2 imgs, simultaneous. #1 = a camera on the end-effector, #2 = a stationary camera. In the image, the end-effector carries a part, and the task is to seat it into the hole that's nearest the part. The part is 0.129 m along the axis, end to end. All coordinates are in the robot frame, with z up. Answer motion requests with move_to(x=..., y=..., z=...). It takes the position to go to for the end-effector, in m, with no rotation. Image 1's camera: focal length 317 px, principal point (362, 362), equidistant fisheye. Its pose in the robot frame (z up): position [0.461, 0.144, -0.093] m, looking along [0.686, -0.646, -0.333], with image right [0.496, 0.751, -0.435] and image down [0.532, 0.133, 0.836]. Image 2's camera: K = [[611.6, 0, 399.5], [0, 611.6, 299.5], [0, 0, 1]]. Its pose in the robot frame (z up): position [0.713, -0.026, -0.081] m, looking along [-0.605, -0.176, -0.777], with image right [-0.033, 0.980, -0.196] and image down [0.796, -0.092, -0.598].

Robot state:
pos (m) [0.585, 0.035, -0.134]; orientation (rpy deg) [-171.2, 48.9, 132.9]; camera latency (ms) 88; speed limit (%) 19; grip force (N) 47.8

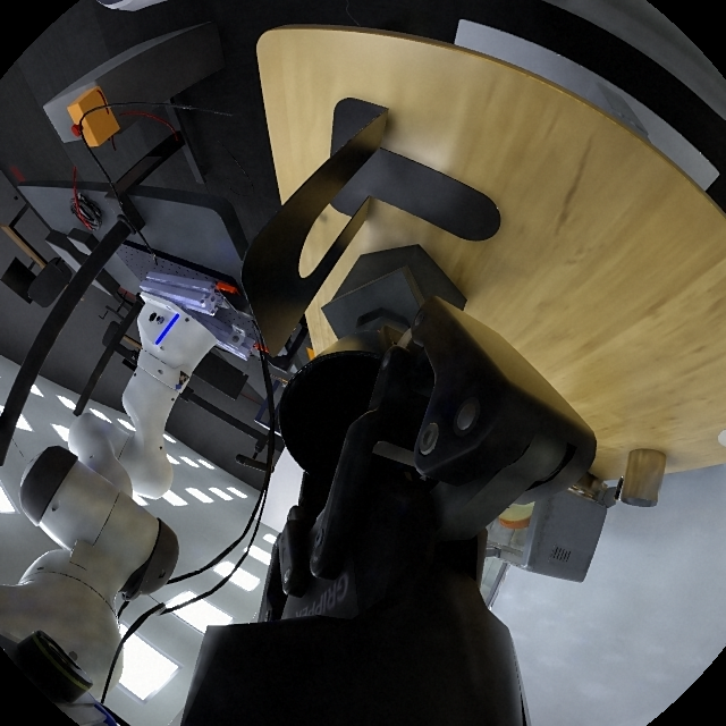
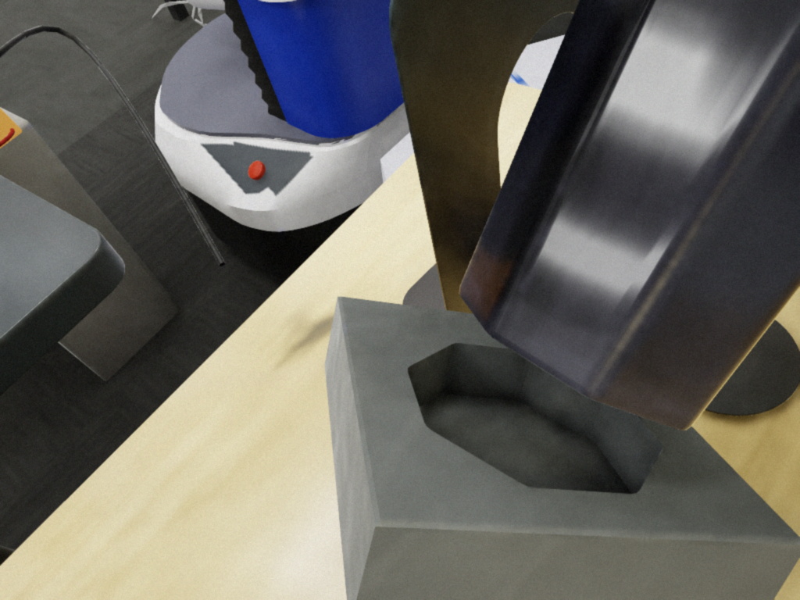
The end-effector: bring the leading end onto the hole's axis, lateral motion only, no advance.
move_to(x=0.583, y=0.031, z=-0.134)

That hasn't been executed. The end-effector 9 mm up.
move_to(x=0.585, y=0.035, z=-0.125)

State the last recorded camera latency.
88 ms
